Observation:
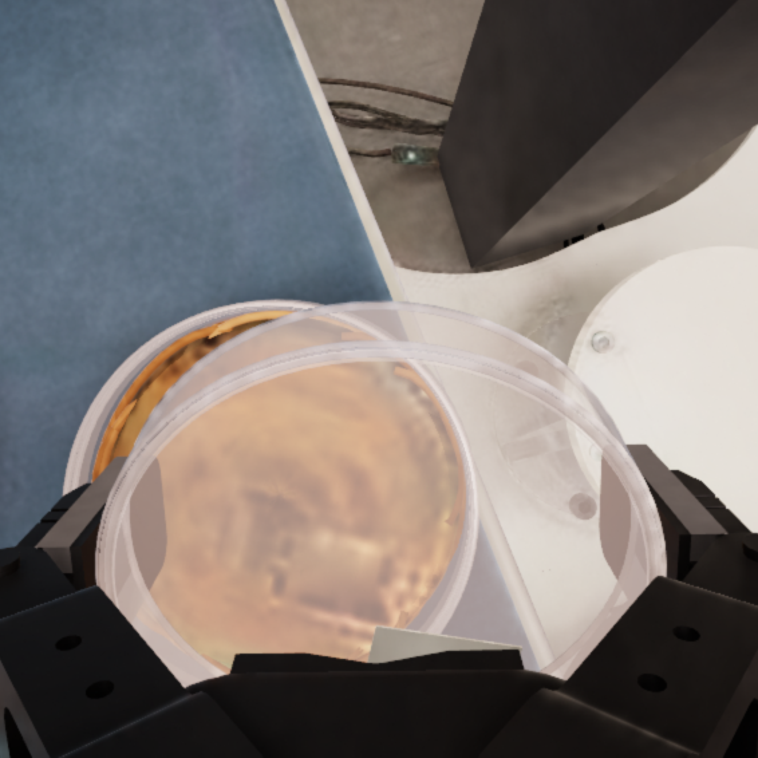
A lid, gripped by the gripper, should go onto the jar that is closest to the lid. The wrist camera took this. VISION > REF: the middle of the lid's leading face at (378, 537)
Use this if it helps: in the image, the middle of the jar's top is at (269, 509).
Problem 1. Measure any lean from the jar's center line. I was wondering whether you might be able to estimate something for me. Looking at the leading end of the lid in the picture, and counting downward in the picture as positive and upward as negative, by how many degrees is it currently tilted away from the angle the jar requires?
-27°

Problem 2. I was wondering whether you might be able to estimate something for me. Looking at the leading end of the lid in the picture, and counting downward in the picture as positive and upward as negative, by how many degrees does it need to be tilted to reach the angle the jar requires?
+27°

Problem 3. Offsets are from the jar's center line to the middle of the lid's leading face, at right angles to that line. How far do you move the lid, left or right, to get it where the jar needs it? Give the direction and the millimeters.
20.6 mm left

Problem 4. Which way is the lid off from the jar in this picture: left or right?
right

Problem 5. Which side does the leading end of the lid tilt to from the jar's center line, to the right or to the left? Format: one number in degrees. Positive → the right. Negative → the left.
0

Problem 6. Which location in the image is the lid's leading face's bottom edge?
(378, 721)

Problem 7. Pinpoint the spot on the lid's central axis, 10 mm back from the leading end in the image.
(378, 580)

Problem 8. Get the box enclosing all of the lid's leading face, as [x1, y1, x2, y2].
[123, 298, 637, 721]

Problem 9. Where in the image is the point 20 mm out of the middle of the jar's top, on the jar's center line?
(253, 531)

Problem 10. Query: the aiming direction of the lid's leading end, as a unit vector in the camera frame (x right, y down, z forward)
[0.02, -0.40, 0.92]

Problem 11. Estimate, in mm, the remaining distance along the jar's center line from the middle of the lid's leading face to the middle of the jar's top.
Can't tell exactly from nearly end-on: roughly 15 to 32 mm. A look from the side would settle it.

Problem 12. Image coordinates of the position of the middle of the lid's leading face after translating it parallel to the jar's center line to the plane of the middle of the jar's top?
(377, 512)
